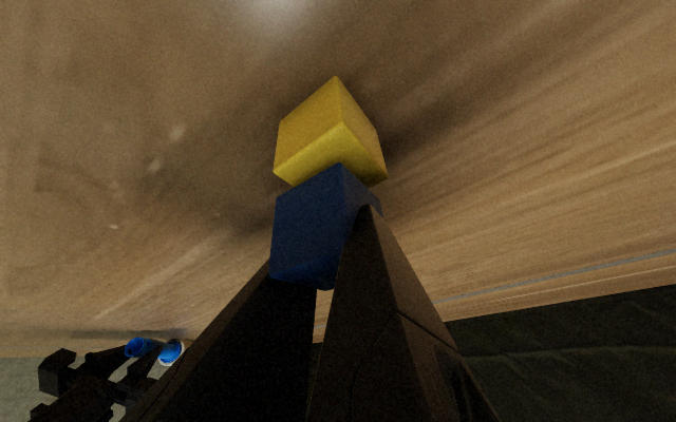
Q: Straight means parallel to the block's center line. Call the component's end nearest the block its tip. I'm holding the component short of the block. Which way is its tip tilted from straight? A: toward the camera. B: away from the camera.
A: A
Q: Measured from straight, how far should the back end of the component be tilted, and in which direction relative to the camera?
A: 3°, toward the camera
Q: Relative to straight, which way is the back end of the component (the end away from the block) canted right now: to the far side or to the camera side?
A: Far side
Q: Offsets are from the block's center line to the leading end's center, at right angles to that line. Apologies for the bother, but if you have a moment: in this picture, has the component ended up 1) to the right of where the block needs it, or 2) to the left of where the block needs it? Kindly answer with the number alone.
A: 2
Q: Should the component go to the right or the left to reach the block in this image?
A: The right
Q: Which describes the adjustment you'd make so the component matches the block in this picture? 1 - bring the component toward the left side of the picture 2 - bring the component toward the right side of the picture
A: 2
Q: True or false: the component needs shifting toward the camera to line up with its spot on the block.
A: True
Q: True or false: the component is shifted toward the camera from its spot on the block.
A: False
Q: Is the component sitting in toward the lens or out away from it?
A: out
